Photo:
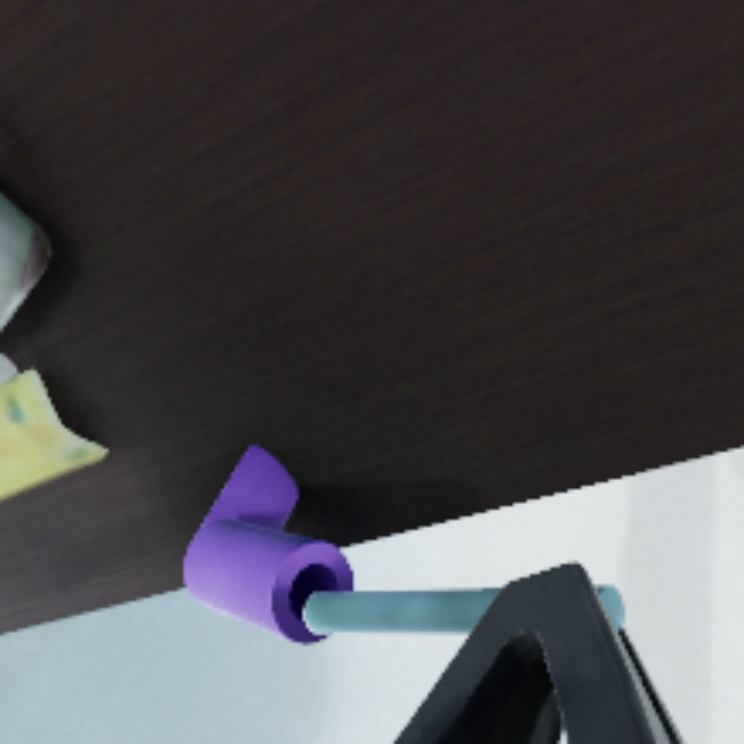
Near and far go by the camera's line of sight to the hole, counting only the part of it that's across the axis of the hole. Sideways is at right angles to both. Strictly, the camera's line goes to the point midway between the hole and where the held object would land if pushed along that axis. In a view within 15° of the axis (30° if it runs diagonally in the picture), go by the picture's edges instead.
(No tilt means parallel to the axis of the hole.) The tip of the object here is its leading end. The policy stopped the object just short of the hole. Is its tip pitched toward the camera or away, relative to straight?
Its tip is pitched toward the camera.

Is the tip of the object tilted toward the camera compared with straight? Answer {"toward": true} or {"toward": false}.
{"toward": true}

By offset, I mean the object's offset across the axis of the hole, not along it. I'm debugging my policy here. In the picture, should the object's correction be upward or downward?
Upward

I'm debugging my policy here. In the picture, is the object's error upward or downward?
Downward

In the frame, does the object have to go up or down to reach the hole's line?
It has to go up in the frame.

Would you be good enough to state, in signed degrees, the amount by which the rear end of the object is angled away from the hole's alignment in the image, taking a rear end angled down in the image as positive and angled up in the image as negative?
-12°
